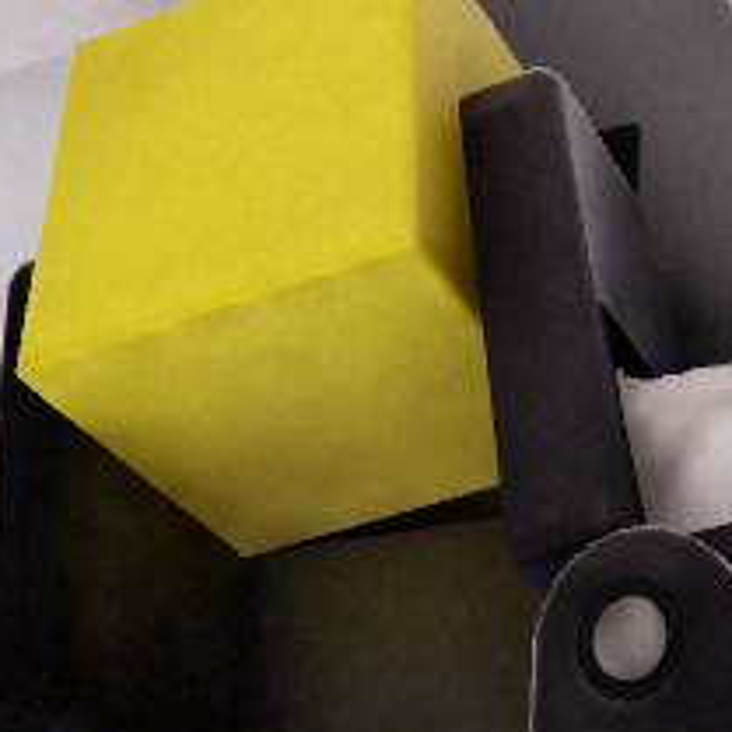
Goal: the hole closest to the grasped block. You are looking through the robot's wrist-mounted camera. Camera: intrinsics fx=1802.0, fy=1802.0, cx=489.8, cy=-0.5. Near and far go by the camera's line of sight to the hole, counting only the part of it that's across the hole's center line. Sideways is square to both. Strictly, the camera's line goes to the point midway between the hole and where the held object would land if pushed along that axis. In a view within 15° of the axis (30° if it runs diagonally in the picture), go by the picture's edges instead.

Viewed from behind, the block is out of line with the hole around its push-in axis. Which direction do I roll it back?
Clockwise

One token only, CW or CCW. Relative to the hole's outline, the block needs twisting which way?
CW

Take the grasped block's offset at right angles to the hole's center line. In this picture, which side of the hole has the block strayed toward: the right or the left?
It has strayed toward the left.

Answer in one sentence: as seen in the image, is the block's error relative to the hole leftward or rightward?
Its error is leftward.

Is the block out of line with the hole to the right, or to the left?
left

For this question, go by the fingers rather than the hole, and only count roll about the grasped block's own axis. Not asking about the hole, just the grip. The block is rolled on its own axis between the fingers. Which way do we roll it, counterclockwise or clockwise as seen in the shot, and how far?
Counterclockwise, 4.6°

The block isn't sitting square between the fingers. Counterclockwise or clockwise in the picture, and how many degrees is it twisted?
Clockwise, 4.6°

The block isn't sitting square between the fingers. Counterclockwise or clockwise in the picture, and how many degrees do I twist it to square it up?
Counterclockwise, 4.6°
